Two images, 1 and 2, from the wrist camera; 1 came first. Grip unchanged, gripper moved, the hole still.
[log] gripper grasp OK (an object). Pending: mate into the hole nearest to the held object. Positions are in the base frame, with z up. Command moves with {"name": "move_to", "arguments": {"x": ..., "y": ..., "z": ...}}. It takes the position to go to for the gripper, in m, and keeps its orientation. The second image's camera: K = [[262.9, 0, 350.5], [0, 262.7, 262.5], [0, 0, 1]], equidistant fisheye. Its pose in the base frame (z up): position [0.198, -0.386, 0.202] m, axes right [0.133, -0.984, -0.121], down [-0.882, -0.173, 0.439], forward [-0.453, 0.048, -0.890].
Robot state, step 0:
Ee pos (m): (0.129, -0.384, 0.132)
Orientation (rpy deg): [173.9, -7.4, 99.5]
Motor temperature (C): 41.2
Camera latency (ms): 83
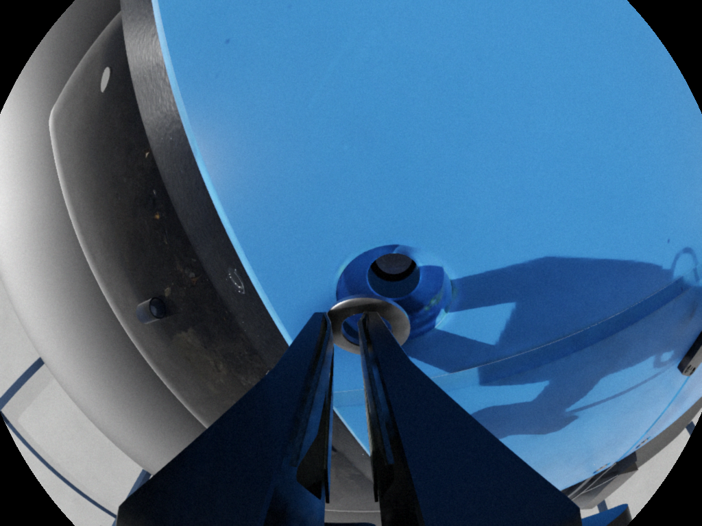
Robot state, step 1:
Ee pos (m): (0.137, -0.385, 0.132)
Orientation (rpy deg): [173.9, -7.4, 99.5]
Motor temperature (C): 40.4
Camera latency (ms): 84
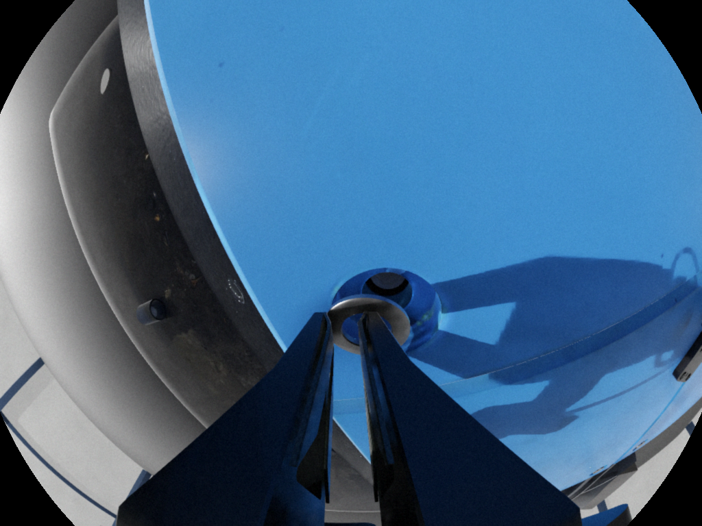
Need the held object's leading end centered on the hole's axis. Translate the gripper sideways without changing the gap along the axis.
{"name": "move_to", "arguments": {"x": 0.139, "y": -0.392, "z": 0.132}}

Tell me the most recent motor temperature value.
40.4 C

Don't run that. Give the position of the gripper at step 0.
(0.129, -0.384, 0.132)
